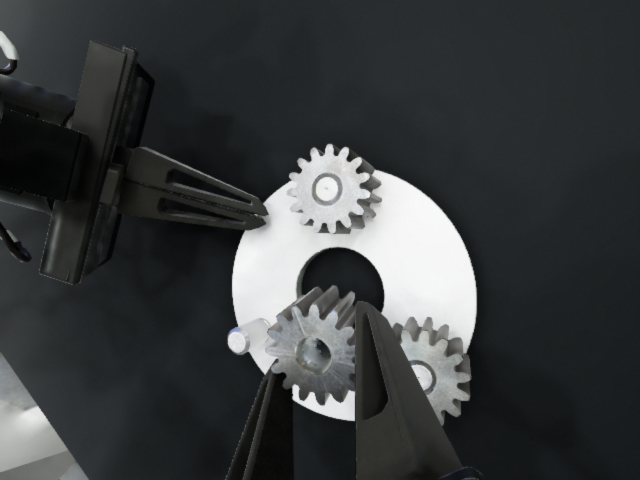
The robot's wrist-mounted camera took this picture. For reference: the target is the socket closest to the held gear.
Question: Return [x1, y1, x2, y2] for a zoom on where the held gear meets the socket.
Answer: [220, 220, 480, 480]
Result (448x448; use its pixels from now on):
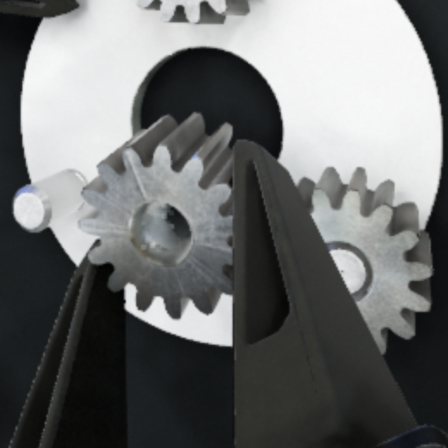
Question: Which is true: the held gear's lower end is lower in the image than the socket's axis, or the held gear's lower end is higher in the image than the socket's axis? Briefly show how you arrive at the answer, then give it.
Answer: Leading end at (194, 188), socket at (203, 126)
Gap along the axis ≈ 26.5 mm
Pushed straight in, it lands at (223, 166)
Its miss has a component of 38.2 px toward the bottom of the picture
Scale that way ≈ 3.2 px/mm
Offset = 38.2 / 3.2 = 11.9 mm
=> Lower
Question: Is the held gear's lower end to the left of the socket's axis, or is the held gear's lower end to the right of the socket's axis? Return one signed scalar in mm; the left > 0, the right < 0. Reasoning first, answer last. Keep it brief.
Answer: Leading end at (194, 188), socket at (203, 126)
Gap along the axis ≈ 26.5 mm
Pushed straight in, it lands at (223, 166)
Its miss has a component of 20.4 px to the right
Scale that way ≈ 3.08 px/mm
Offset = 20.4 / 3.08 = 6.6 mm
=> -6.6
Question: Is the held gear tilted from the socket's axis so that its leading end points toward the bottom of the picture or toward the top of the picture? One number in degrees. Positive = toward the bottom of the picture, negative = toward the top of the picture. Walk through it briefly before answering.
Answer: Leading end at (194, 188)
20 mm back along its center line: (169, 221)
If it were straight, that would be at (166, 210)
The difference has a component of 11.2 px toward the bottom of the picture
At about 4.2 px/mm, that's 11.2 / 4.2 = 2.7 mm
Its back end leans asin(2.7 / 20) = 8° that way, so its leading end points toward the top of the picture
=> -8
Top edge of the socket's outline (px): (203, 46)
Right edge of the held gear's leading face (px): (273, 196)
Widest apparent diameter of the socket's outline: 162 px
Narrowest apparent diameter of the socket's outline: 149 px
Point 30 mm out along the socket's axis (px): (167, 144)
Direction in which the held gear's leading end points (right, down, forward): [0.34, -0.15, 0.93]
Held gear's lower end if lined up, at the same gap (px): (171, 142)
